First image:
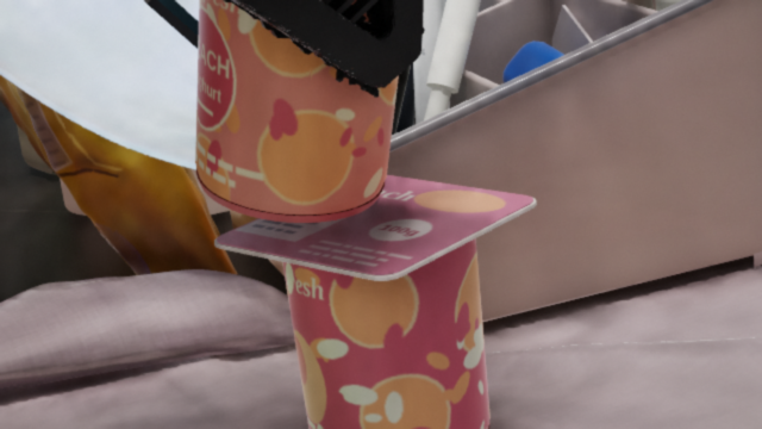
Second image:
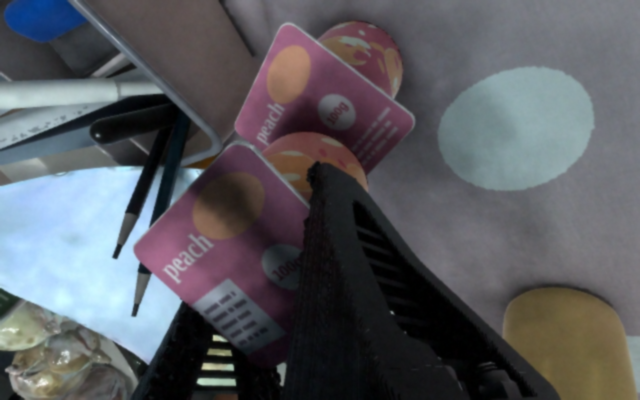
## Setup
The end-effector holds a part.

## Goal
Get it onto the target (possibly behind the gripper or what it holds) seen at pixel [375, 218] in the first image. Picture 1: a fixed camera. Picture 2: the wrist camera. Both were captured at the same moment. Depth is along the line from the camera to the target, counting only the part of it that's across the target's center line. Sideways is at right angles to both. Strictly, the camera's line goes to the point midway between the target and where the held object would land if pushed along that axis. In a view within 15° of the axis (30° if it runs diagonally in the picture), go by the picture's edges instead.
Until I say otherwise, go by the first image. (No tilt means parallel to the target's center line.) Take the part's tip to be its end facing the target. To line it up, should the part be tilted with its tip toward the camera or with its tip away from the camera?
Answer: Tilt it 8° with its tip toward the camera.
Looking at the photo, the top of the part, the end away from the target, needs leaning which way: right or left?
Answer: left
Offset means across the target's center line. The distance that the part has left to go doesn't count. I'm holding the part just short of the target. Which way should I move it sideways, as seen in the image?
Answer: Right.
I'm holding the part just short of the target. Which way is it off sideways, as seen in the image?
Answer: Left.
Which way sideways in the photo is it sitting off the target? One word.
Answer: left
